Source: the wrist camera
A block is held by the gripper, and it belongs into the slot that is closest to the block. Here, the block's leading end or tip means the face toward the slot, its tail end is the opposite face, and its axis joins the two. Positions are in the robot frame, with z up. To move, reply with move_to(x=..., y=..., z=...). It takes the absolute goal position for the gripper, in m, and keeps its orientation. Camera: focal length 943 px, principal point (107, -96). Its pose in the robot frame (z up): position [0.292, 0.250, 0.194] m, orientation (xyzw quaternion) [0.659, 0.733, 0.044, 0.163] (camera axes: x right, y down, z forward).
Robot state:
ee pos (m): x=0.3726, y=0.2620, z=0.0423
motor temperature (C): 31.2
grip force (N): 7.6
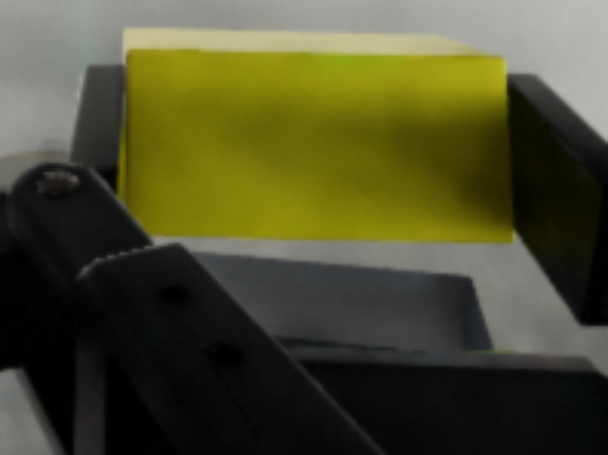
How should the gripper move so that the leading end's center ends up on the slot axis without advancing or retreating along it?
move_to(x=0.3725, y=0.2625, z=0.0444)
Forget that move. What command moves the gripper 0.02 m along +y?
move_to(x=0.3726, y=0.2820, z=0.0423)
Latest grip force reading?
7.6 N
